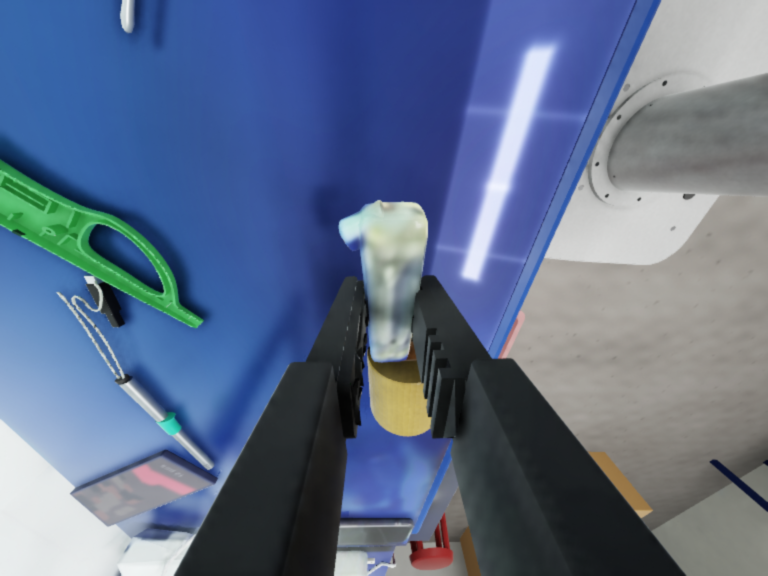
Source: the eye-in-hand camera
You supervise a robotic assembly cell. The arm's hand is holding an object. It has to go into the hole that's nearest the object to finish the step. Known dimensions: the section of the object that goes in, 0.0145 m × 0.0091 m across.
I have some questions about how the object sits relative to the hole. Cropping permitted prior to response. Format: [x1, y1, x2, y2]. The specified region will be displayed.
[290, 190, 520, 420]
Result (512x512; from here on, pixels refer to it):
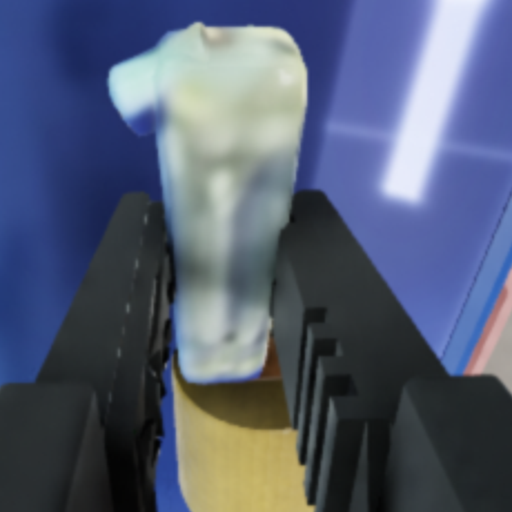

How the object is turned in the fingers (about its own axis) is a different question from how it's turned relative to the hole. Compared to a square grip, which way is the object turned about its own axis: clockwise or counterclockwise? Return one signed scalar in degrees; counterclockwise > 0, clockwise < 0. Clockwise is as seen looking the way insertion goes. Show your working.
Across its leading end, its midline runs from x=185, y=366 to x=256, y=362
Square in the fingers, that would run from x=185, y=365 to x=257, y=363
So it's rolled about 2° counterclockwise
So: 2

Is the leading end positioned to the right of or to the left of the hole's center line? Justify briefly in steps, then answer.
Leading end at x=221, y=364, hole at x=260, y=357
Gap along the axis ≈ 1.1 mm
Pushed straight in, it lands at x=221, y=369
Its miss has a component of 39.1 px left
Scale that way ≈ 5.47 px/mm
Offset = 39.1 / 5.47 = 7.1 mm
So: left

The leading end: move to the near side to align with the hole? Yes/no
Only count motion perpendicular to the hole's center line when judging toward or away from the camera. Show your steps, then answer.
Leading end at x=221, y=364, hole at x=260, y=357
Gap along the axis ≈ 1.1 mm
Pushed straight in, it lands at x=221, y=369
Its miss has a component of 14.0 px to the near side
Scale that way ≈ 3.92 px/mm
Offset = 14.0 / 3.92 = 3.6 mm
So: no

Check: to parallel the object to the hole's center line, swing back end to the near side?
no

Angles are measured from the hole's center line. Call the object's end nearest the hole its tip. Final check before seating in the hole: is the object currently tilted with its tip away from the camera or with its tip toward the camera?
It is tilted with its tip 19° away from the camera.

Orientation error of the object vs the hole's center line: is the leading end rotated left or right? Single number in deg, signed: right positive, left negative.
-1
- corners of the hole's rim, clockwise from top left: x=216, y=340, x=296, y=336, x=308, y=375, x=220, y=379
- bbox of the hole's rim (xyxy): [216, 336, 308, 379]
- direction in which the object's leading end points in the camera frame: [0.01, 0.69, 0.72]
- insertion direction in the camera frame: [0.01, 0.89, 0.46]
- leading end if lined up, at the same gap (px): x=260, y=352
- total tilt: 19°
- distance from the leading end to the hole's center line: 8.0 mm
